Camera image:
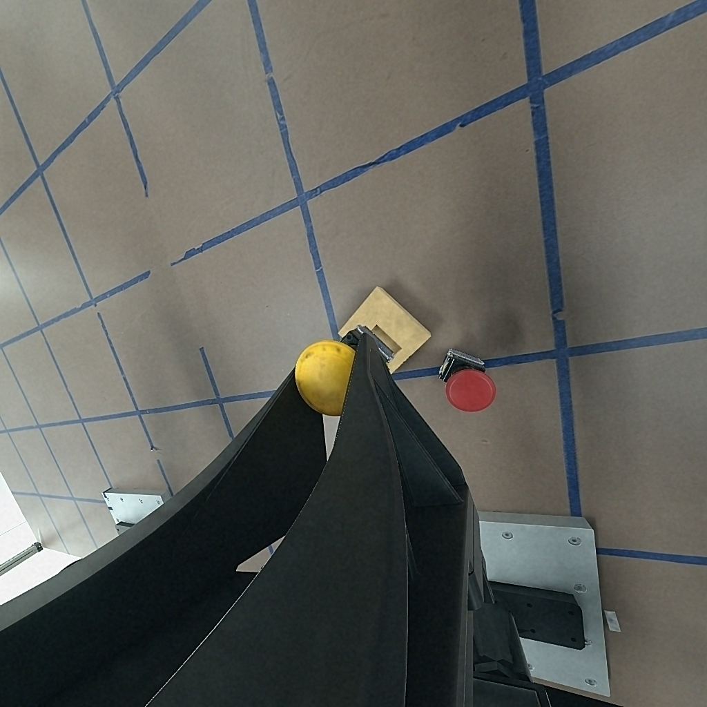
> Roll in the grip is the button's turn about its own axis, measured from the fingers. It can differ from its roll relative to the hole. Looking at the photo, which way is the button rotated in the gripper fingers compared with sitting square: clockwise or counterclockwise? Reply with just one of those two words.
counterclockwise
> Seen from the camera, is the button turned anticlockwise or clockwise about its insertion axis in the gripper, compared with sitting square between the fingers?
Anticlockwise
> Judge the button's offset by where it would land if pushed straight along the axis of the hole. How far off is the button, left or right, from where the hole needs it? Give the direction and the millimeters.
4.3 mm right
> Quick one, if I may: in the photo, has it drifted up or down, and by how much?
Up, 9.6 mm
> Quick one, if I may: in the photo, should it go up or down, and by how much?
Down, 9.6 mm
